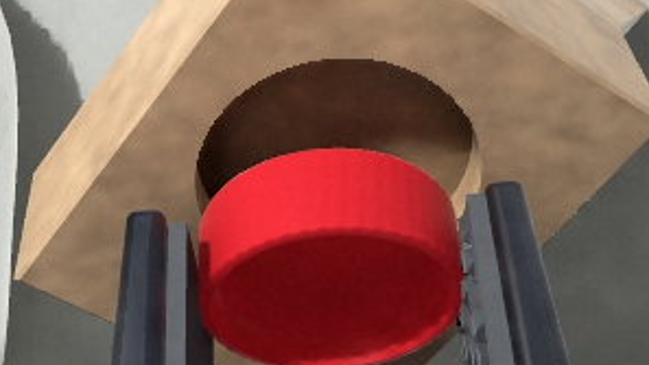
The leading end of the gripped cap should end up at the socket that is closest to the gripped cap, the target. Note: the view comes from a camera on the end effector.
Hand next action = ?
Tilt the gripped cap's rear end 2 degrees right and 16 degrees to the near side, pivoting on its leading end. Move the gripped cap 2.2 mm right. Then guide it straight in.
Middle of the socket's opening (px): (339, 181)
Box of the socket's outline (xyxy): [195, 58, 481, 290]
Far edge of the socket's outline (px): (353, 289)
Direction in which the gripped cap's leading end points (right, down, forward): [-0.06, -0.75, 0.66]
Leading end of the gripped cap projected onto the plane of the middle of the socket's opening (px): (321, 179)
